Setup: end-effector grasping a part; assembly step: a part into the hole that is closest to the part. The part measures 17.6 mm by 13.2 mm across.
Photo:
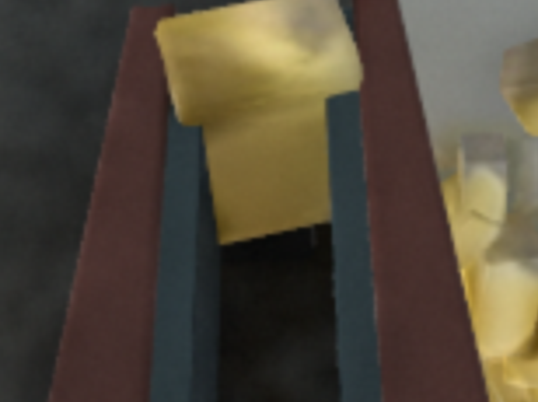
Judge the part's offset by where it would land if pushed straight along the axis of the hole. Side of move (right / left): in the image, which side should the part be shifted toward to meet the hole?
Left
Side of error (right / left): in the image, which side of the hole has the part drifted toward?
Right
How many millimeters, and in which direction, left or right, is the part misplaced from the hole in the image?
6.1 mm, right
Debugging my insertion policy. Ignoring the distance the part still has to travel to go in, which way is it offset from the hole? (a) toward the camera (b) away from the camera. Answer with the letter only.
a
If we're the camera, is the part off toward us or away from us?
toward us
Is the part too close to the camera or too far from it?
Too close
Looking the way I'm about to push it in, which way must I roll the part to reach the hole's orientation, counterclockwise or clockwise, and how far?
Clockwise, 12.0°.
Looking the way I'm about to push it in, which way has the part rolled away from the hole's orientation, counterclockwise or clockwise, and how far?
Counterclockwise, 12.0°.
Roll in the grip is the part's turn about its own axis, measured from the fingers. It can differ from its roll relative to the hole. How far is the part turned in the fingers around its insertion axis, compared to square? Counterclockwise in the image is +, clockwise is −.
13.6°
